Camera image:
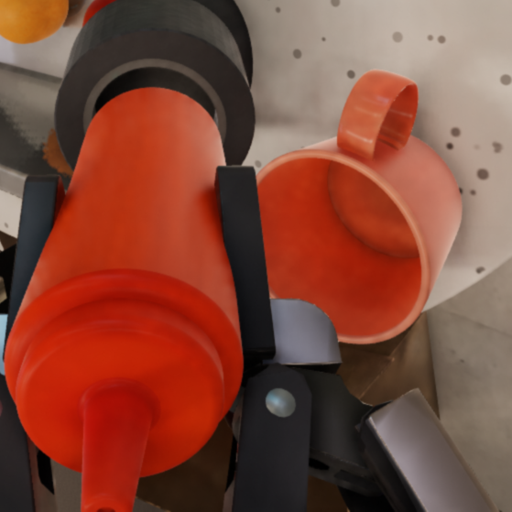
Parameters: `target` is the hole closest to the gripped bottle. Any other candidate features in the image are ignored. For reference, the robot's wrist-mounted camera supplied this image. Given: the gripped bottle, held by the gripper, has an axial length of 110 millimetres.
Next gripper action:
Tilt the gripped bottle's tail end 4° away from the viewer, pivoting on its leading end. Shift the gripped bottle 5.9 mm away from the viewer. Then push it straight in.
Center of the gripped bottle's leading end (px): [153, 149]
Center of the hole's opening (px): [155, 125]
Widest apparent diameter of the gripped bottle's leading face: 137 px
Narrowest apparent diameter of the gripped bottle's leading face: 123 px
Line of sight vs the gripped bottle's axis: 24°
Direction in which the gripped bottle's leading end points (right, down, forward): [-0.07, -0.42, 0.91]
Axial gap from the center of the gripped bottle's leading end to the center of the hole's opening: 26.1 mm
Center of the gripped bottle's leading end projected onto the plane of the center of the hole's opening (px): [154, 106]
